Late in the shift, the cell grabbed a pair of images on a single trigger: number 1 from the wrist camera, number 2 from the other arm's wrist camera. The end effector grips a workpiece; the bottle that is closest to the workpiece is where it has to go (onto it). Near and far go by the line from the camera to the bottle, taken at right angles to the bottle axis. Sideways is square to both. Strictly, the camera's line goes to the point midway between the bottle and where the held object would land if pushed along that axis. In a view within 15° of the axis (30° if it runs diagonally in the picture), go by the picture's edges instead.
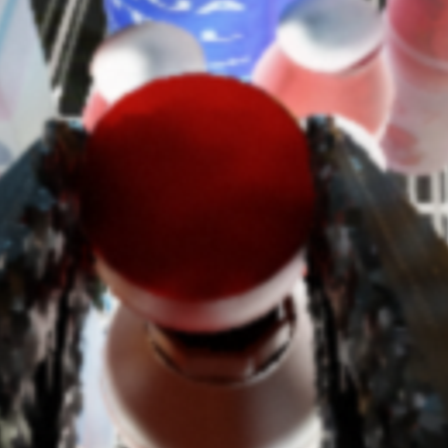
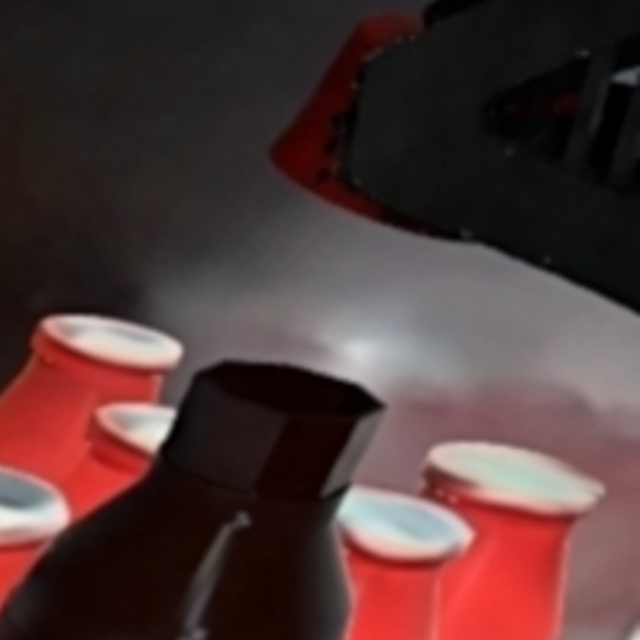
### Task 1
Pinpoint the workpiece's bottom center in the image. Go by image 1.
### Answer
(199, 218)
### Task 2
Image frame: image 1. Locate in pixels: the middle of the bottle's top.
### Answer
(218, 289)
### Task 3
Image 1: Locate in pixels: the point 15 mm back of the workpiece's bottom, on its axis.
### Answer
(197, 181)
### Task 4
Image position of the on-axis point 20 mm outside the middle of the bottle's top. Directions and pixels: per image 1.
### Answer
(217, 236)
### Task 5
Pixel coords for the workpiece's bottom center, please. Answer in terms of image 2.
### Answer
(384, 189)
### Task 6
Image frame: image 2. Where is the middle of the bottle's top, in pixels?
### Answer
(288, 388)
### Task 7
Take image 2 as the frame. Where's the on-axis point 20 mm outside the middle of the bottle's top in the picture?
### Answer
(363, 236)
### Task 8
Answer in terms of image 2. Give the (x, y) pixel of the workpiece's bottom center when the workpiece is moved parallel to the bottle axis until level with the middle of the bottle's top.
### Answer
(283, 392)
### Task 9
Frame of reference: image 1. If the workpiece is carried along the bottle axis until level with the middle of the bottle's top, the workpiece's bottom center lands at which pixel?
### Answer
(204, 290)
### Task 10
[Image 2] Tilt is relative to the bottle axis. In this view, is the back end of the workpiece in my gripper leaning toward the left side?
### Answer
No
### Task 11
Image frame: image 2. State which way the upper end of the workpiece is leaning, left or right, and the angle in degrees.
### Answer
Right, 10 degrees
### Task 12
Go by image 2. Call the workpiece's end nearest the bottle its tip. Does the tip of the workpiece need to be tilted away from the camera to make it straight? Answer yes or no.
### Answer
no
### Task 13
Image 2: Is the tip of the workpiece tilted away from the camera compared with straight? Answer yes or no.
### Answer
yes
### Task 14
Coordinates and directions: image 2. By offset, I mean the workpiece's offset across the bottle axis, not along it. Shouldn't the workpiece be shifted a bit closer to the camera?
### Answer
No
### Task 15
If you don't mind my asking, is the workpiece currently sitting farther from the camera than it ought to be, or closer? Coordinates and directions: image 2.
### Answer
closer
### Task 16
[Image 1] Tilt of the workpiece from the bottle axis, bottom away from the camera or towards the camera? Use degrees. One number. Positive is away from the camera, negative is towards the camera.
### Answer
10
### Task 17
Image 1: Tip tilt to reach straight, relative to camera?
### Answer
10° toward the camera.
